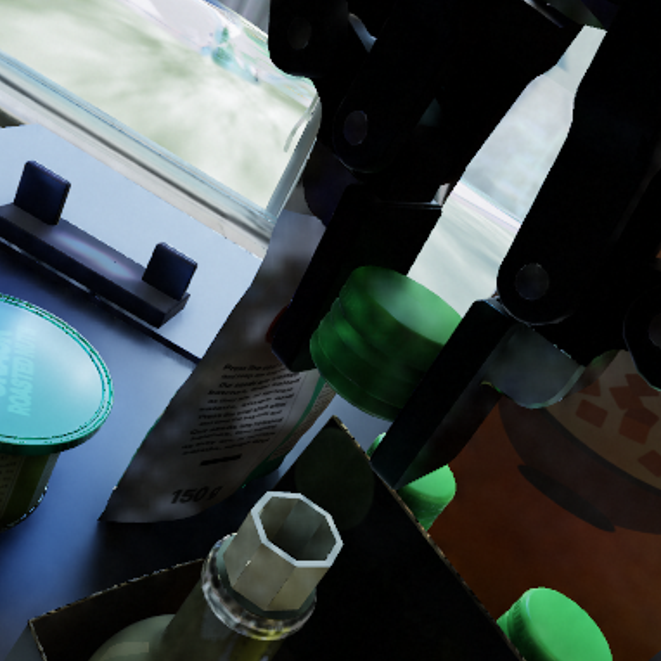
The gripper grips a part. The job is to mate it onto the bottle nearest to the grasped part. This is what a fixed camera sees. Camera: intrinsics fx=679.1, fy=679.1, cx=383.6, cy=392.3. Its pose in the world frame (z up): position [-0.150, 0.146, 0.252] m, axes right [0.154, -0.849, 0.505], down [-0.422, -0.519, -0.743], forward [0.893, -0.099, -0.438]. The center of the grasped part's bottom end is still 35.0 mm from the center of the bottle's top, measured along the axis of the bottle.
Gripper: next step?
Move the part 4.7 mm to the right and 2.6 mm nearer to the camera. Then slide it straight on.
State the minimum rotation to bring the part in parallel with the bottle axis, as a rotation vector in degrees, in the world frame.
[0, 0, 0]
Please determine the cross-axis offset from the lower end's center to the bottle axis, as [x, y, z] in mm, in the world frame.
[-3.0, -4.4, 0.0]
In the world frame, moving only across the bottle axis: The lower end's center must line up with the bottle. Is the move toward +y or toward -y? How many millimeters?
-y, 4.4 mm
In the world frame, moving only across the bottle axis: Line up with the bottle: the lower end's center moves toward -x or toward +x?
-x
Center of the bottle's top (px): [298, 527]
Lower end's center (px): [368, 380]
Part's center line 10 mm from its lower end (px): [396, 337]
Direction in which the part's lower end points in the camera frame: [-0.50, 0.74, 0.45]
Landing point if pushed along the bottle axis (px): [284, 508]
